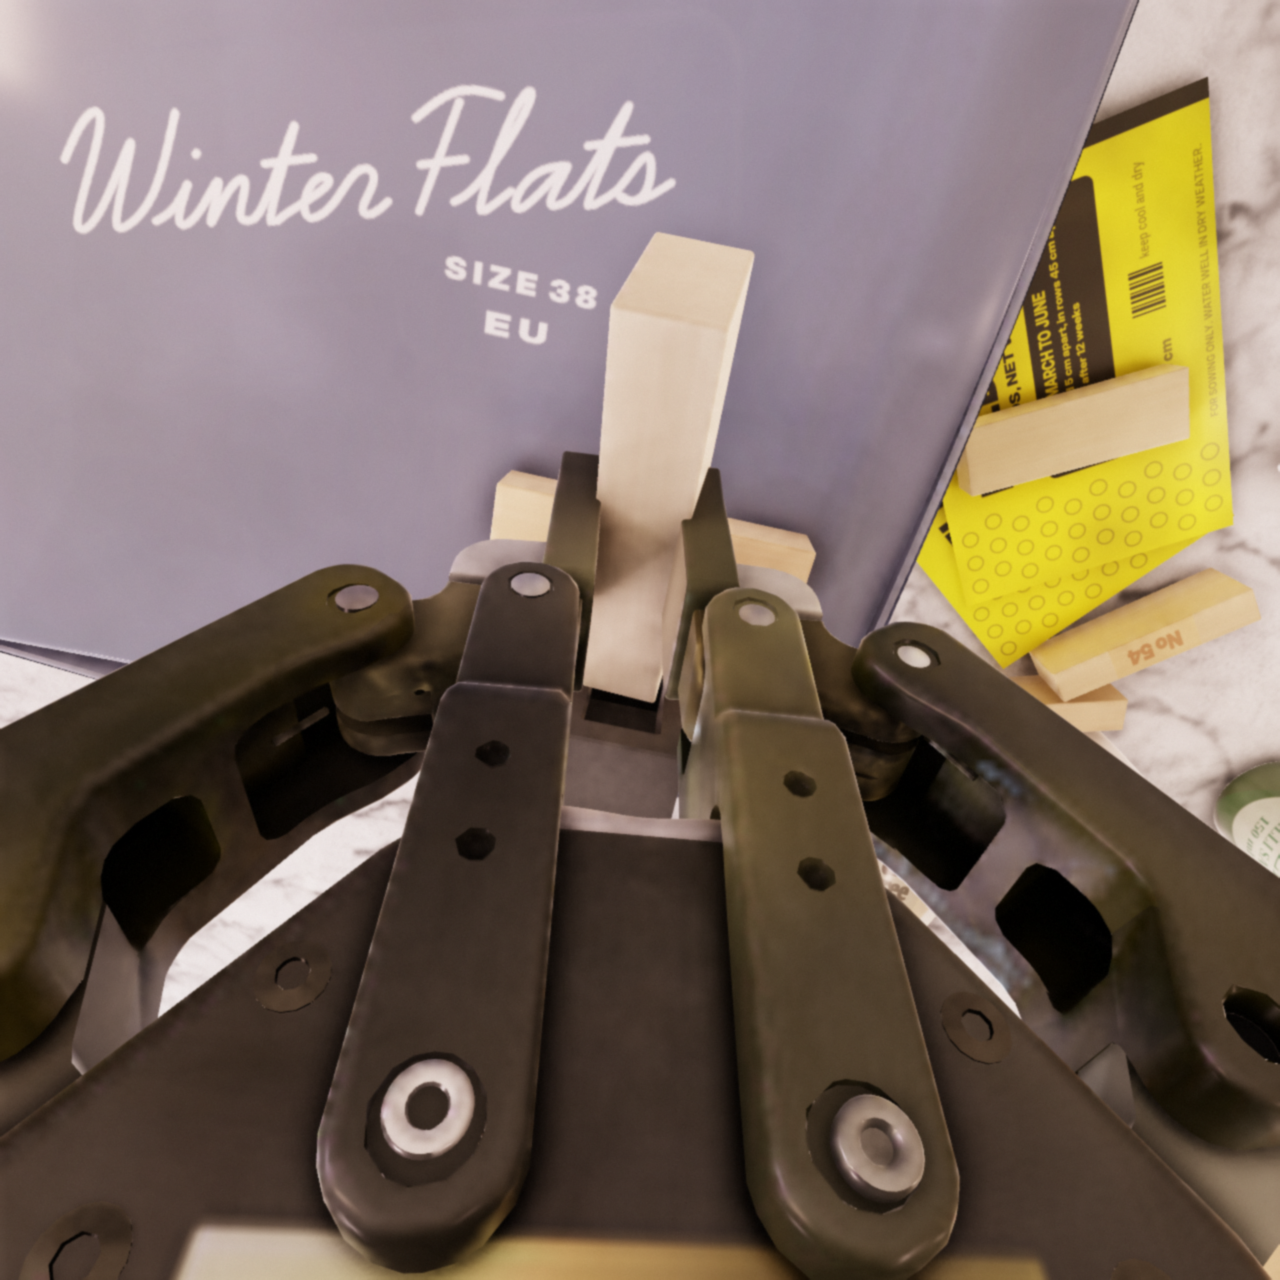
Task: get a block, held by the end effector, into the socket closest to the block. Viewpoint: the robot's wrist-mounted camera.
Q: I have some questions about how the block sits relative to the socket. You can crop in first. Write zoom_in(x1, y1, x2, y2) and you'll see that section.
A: zoom_in(380, 110, 1130, 860)
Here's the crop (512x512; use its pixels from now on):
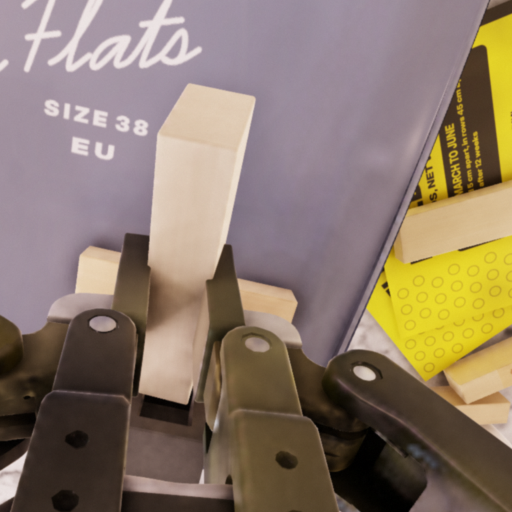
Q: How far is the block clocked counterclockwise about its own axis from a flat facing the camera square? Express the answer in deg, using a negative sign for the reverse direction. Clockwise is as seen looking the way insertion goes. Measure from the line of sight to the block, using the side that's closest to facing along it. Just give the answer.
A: -7
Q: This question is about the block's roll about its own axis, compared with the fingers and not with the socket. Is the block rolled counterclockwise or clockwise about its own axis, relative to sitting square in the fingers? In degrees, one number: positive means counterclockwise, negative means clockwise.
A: -12
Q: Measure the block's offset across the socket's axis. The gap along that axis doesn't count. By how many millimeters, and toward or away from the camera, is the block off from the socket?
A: 6.1 mm away from the camera.
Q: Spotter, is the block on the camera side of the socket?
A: No
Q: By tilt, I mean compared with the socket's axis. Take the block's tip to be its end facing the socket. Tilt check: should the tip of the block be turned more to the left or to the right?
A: left
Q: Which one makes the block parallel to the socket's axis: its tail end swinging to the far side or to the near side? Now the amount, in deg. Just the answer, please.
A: 23° to the far side
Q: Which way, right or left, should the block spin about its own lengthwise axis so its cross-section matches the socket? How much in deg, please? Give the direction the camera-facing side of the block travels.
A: 6° right
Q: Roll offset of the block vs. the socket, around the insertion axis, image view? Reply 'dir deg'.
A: cw 6
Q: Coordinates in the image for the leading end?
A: (172, 367)
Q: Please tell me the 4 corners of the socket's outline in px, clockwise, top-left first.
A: (148, 374), (195, 383), (191, 426), (136, 415)
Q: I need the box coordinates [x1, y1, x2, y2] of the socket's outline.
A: [136, 374, 195, 426]
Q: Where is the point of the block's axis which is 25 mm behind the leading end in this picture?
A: (181, 306)
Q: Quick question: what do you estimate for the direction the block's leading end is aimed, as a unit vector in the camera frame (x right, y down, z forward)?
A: [-0.10, 0.66, 0.75]
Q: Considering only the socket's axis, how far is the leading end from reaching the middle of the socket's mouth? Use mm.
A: 7.2 mm
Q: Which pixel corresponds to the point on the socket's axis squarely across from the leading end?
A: (172, 377)
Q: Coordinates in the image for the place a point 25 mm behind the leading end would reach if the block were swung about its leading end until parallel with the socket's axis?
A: (189, 289)
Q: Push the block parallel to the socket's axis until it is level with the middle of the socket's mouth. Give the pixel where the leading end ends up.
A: (168, 388)
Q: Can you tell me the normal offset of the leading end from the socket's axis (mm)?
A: 6.2
